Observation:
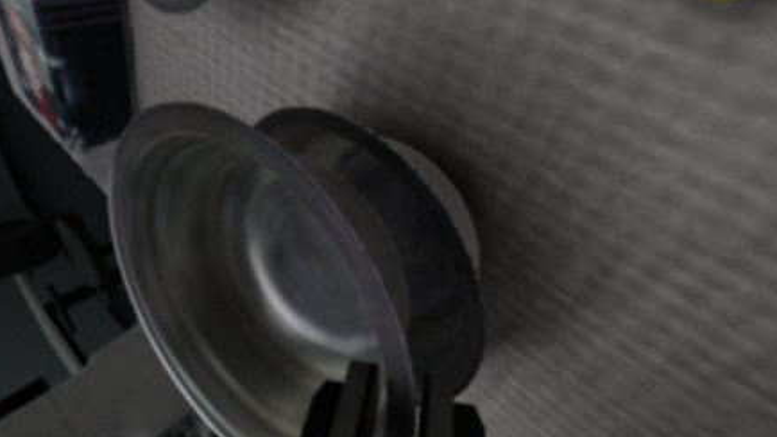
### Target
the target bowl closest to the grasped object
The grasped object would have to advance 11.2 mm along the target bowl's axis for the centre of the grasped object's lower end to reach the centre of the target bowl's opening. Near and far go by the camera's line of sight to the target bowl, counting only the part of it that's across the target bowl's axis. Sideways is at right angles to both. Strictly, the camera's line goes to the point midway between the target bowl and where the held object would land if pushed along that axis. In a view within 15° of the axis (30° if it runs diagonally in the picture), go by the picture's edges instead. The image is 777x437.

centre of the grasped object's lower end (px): (318, 262)
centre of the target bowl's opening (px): (335, 268)
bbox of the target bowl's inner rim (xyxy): [245, 127, 465, 391]
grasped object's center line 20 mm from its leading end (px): (282, 285)
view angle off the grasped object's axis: 49.2°
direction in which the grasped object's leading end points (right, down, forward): [0.63, -0.36, 0.69]
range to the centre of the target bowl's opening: 18.8 cm
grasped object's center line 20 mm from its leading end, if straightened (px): (278, 288)
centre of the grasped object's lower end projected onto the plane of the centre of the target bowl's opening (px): (338, 249)
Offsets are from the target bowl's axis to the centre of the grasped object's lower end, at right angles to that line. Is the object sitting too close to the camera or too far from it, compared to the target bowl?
Too close
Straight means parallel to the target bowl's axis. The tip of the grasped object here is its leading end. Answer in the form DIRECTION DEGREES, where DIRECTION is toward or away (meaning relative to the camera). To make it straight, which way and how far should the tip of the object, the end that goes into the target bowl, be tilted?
toward 8.8
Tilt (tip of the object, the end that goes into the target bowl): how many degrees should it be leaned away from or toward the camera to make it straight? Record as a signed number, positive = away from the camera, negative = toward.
-8.8°
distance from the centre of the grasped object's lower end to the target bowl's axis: 11.1 mm
